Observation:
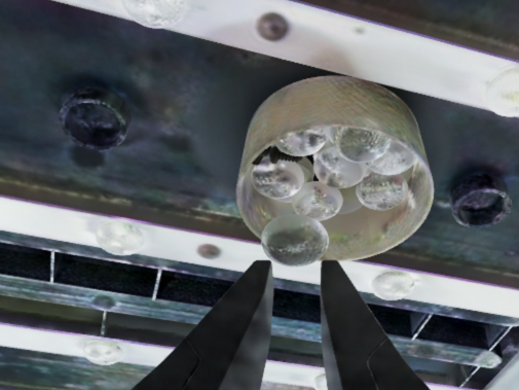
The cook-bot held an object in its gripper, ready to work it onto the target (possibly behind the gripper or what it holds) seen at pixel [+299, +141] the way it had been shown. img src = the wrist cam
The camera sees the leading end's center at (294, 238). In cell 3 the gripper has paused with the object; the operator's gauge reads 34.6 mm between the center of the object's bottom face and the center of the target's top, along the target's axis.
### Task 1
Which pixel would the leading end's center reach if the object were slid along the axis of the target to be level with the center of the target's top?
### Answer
(297, 141)

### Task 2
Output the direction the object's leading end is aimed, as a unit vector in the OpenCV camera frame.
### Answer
[-0.01, -0.62, 0.79]

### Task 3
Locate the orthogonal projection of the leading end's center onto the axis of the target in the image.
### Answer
(297, 238)
